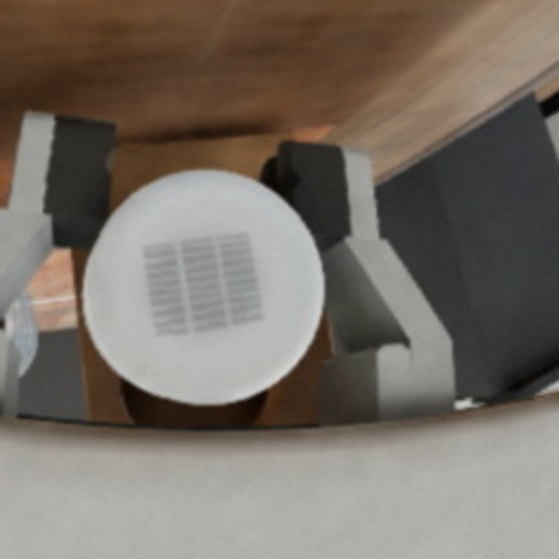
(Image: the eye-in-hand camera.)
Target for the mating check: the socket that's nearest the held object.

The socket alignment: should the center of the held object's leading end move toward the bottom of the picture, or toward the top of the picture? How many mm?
Down, 17.3 mm

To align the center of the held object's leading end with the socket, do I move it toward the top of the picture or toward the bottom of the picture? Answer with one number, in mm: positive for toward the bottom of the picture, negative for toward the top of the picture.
17.3

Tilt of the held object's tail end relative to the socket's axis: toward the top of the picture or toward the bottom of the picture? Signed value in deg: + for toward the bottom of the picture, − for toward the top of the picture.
-1

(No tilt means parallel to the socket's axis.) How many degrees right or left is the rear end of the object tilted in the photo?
4° right.

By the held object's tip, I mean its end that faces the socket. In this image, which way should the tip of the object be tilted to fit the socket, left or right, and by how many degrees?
Right, 4 degrees
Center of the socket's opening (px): (203, 384)
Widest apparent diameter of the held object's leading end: 203 px
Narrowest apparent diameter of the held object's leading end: 199 px
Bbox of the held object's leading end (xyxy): [82, 196, 283, 397]
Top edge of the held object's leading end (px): (186, 196)
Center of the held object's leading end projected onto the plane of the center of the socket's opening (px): (167, 307)
